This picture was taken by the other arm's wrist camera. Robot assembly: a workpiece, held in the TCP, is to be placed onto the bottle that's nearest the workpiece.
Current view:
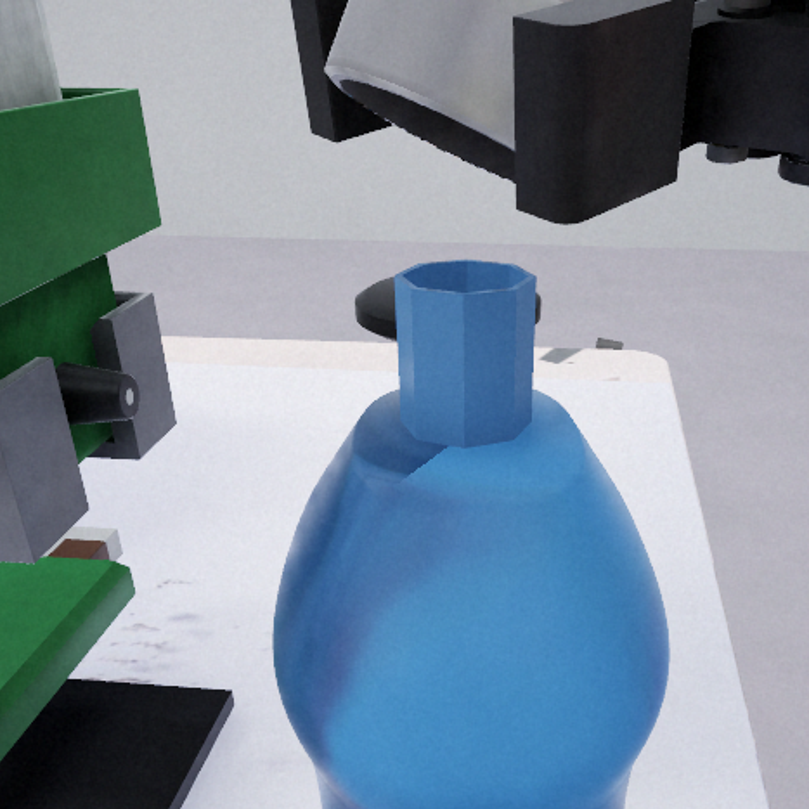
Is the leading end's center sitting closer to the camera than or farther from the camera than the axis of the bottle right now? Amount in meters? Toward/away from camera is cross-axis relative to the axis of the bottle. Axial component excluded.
closer, 0.0016 m

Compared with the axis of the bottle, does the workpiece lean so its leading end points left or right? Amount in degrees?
left, 24°

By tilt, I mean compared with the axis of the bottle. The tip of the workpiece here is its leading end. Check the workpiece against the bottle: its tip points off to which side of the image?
Left

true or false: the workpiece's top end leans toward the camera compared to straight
false

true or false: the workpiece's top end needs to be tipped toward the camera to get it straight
true
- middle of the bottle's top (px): [465, 275]
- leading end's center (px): [457, 141]
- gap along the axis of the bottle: 0.0161 m
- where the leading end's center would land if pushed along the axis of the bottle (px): [458, 278]
